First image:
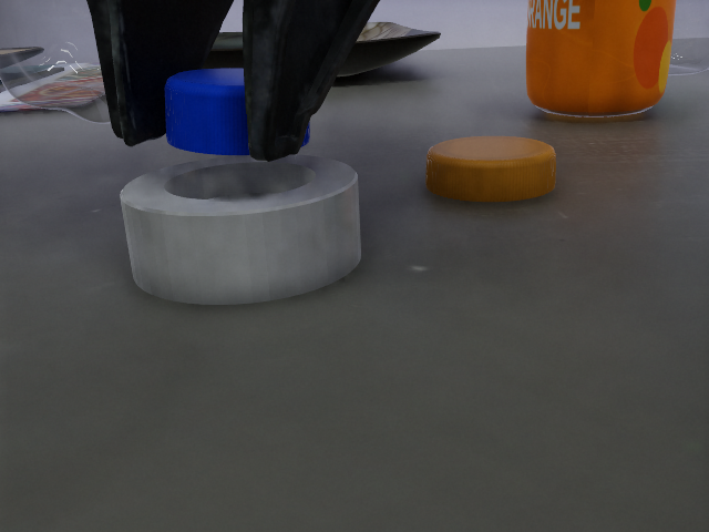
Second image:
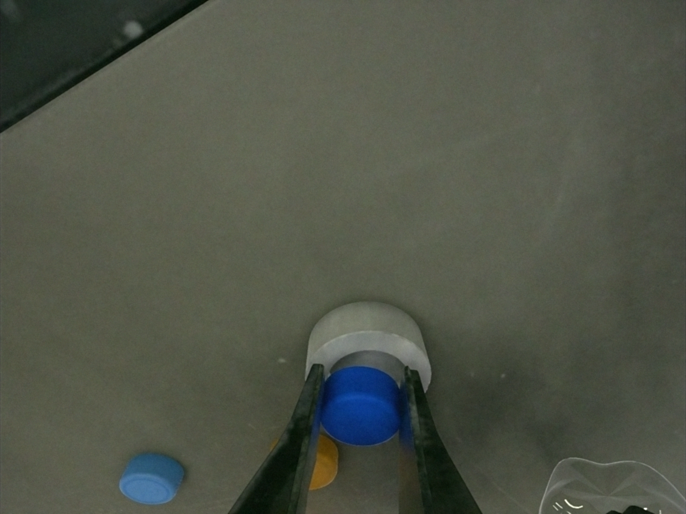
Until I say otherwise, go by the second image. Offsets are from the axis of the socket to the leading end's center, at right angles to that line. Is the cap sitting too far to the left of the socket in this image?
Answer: Yes
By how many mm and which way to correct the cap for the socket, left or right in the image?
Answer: 3.3 mm right
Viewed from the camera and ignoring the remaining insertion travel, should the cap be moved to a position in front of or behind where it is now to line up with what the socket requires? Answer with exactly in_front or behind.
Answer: behind
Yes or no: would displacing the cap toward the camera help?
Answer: No
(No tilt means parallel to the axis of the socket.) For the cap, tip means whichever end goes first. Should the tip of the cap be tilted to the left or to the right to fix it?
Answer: The tip should be tilted to the left.
